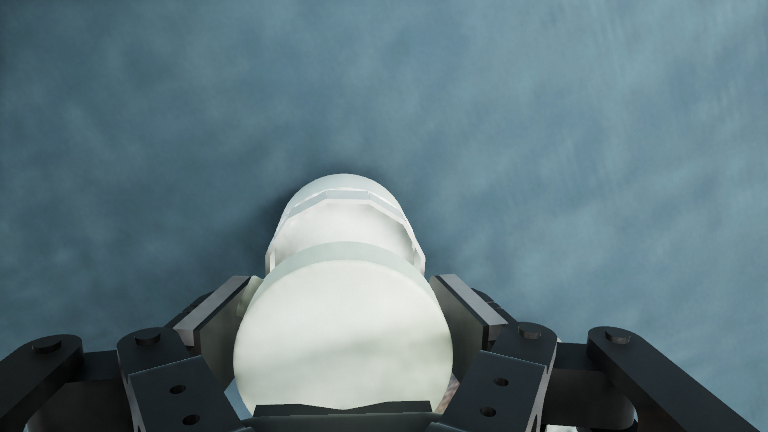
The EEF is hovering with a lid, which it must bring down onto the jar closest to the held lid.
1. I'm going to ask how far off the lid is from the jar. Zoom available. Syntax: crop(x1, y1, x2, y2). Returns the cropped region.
crop(170, 52, 550, 432)
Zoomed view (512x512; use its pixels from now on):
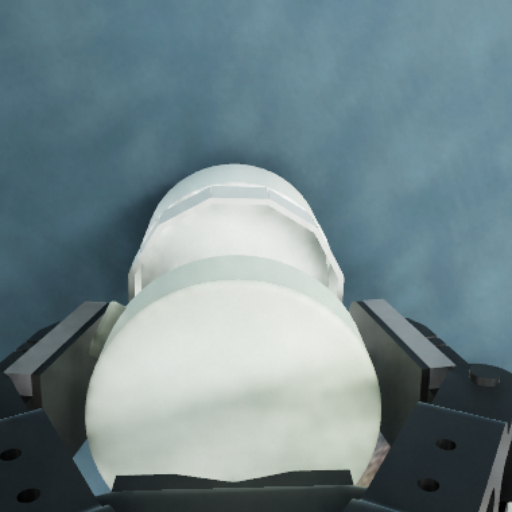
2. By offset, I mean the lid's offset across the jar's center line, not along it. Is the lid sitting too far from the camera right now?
Yes
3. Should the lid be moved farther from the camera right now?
No
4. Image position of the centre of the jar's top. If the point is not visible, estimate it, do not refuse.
(237, 302)
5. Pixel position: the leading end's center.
(235, 379)
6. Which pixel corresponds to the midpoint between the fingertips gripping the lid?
(236, 338)
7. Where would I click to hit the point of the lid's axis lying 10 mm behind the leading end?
(235, 404)
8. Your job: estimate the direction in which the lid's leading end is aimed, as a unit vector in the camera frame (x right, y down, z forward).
[-0.07, -0.25, 0.96]
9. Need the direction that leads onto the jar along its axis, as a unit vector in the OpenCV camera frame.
[-0.10, -0.26, 0.96]
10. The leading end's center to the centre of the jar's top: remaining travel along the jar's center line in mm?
25 mm
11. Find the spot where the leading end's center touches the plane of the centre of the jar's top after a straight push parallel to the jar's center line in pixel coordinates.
(233, 328)
